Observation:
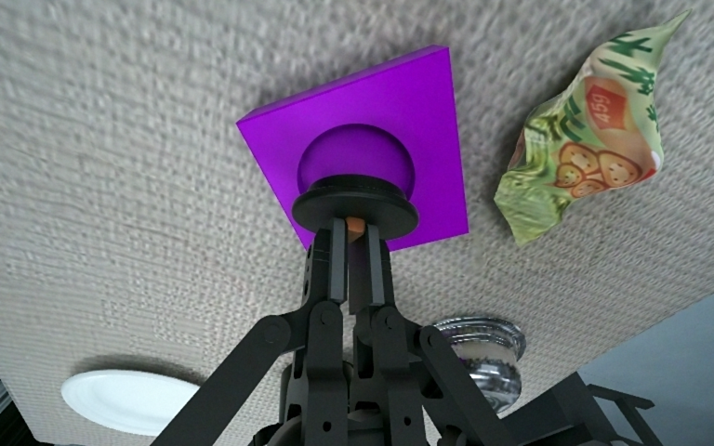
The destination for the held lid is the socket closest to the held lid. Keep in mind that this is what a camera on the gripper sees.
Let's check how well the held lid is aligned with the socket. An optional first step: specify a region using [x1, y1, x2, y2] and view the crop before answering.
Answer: [260, 80, 490, 310]
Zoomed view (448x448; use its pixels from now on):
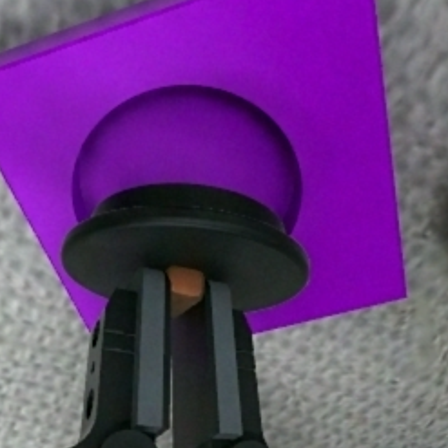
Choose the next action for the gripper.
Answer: Swing the held lid's rear end 4.2 degrees right and 34.1 degrees closer to the camera, pivoting on its leading end. Then guide it straight in.
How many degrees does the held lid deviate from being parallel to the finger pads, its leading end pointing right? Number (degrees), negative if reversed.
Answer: 1.2
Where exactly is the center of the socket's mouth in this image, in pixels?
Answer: x=186, y=201
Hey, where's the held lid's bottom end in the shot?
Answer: x=187, y=232
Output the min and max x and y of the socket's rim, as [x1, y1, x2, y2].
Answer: [71, 85, 302, 293]
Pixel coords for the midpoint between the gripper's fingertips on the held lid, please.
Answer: x=171, y=318
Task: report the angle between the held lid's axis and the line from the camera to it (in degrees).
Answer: 64.1
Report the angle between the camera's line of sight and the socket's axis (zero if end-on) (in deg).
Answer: 26.6
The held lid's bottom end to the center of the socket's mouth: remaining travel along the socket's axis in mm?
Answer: 15.5 mm
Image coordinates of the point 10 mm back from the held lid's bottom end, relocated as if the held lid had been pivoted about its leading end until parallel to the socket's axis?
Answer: x=187, y=253
